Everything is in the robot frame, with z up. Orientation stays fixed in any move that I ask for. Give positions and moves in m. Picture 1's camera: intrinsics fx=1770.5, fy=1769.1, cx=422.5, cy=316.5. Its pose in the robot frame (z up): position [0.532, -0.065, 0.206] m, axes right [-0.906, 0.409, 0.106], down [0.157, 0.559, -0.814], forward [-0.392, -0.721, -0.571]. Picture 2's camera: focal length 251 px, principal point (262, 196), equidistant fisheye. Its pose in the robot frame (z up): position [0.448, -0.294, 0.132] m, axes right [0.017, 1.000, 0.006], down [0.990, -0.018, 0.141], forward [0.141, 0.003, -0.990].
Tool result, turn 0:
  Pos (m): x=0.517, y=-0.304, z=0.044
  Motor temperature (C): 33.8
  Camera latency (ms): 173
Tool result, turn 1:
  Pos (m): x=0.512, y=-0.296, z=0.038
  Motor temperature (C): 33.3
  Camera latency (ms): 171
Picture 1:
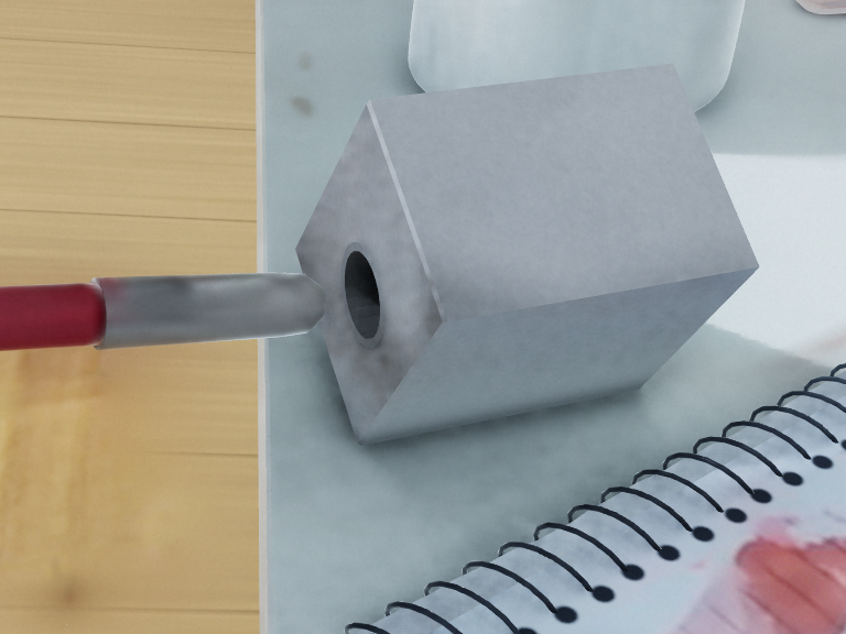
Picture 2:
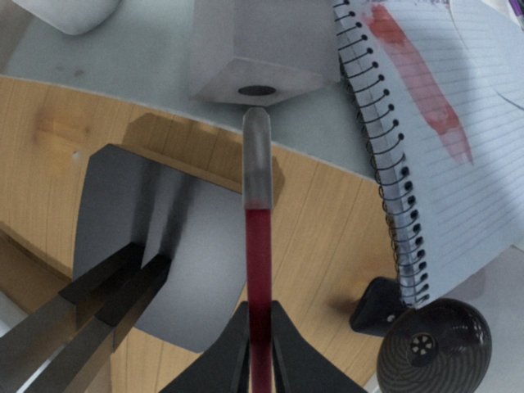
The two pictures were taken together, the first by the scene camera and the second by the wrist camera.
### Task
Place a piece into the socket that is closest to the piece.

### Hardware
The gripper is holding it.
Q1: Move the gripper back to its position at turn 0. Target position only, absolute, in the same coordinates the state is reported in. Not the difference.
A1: x=0.517, y=-0.304, z=0.044
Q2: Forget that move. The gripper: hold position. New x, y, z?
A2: x=0.512, y=-0.296, z=0.038
